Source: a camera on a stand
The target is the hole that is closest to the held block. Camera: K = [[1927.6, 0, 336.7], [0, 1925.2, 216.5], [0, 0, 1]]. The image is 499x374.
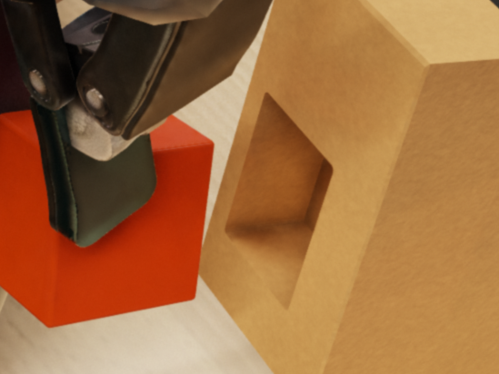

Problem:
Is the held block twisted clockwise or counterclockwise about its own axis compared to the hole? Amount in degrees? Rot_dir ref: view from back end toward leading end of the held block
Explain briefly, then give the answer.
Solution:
Across its leading end, its midline runs from (161, 274) to (180, 117)
Matched to the hole, that would run from (152, 264) to (190, 126)
So it's rolled about 13° counterclockwise
So: 13° counterclockwise
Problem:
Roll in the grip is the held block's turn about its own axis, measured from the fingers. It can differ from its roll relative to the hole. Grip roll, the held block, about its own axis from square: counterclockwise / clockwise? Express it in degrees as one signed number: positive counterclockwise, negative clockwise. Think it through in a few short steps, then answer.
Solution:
Across its leading end, its midline runs from (161, 274) to (180, 117)
Square in the fingers, that would run from (156, 269) to (186, 122)
So it's rolled about 7° counterclockwise
So: +7
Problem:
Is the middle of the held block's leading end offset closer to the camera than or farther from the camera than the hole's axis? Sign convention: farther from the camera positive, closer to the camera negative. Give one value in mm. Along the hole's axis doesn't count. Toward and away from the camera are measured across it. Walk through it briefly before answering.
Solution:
Leading end at (170, 197), hole at (276, 201)
Gap along the axis ≈ 22.0 mm
Pushed straight in, it lands at (258, 187)
Its miss has a component of 16.6 px farther from the camera
Scale that way ≈ 2.45 px/mm
Offset = 16.6 / 2.45 = 6.8 mm
So: +6.8
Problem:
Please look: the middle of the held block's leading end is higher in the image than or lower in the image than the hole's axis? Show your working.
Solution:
Leading end at (170, 197), hole at (276, 201)
Gap along the axis ≈ 22.0 mm
Pushed straight in, it lands at (258, 187)
Its miss has a component of 16.2 px up in the image
Scale that way ≈ 4.59 px/mm
Offset = 16.2 / 4.59 = 3.5 mm
So: Higher
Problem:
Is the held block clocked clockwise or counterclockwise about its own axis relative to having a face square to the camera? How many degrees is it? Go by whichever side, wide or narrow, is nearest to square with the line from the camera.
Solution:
28° clockwise
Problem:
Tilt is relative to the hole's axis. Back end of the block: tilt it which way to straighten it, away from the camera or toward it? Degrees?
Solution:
Away from the camera, 3°
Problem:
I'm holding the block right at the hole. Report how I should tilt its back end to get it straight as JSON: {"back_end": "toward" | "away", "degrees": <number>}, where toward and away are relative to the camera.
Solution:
{"back_end": "away", "degrees": 3}
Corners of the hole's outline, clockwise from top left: (265, 90), (334, 168), (287, 312), (223, 231)
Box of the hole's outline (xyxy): [223, 90, 334, 312]
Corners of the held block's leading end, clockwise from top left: (145, 94), (217, 141), (197, 301), (128, 248)
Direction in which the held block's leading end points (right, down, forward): [0.78, -0.14, 0.60]
